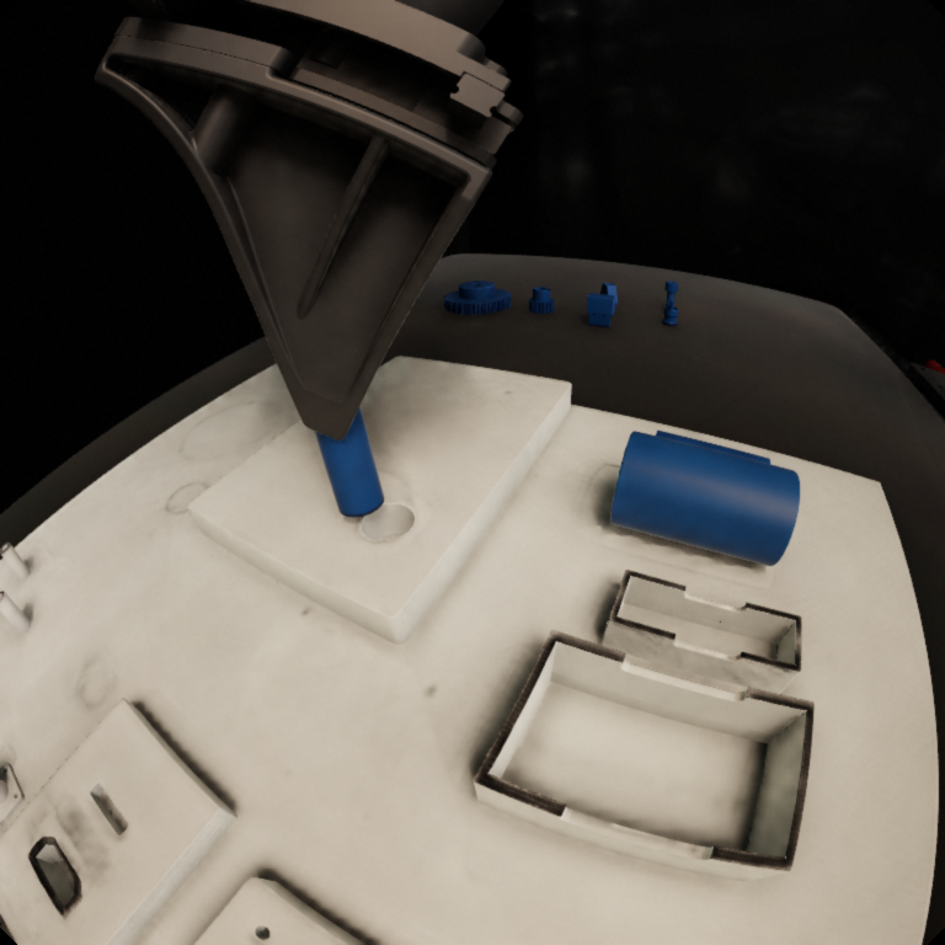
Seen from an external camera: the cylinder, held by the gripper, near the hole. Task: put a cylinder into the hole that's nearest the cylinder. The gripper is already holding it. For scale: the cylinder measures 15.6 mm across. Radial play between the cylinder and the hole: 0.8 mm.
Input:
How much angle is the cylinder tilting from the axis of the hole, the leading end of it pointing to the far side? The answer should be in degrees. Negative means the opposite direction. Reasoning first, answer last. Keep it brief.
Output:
Leading end at (361, 504)
20 mm back along its center line: (346, 450)
If it were straight, that would be at (348, 454)
The difference has a component of 5.1 px to the far side
At about 1.7 px/mm, that's 5.1 / 1.7 = 3.0 mm
Its back end leans asin(3.0 / 20) = 9° that way, so its leading end points to the near side
Answer: -9
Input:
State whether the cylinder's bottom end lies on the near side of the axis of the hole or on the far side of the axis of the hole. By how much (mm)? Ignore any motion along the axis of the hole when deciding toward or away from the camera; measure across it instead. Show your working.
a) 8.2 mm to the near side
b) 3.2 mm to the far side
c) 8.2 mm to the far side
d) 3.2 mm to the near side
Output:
Leading end at (361, 504), hole at (387, 521)
Gap along the axis ≈ 2.5 mm
Pushed straight in, it lands at (363, 510)
Its miss has a component of 16.2 px to the far side
Scale that way ≈ 1.97 px/mm
Offset = 16.2 / 1.97 = 8.2 mm
Answer: c
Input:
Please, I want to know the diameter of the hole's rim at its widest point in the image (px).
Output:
54
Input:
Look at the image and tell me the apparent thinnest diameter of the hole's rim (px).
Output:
35
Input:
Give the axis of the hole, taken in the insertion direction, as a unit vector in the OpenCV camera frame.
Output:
[0.06, 0.80, 0.59]
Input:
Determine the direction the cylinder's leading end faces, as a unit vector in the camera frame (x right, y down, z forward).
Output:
[0.13, 0.87, 0.48]
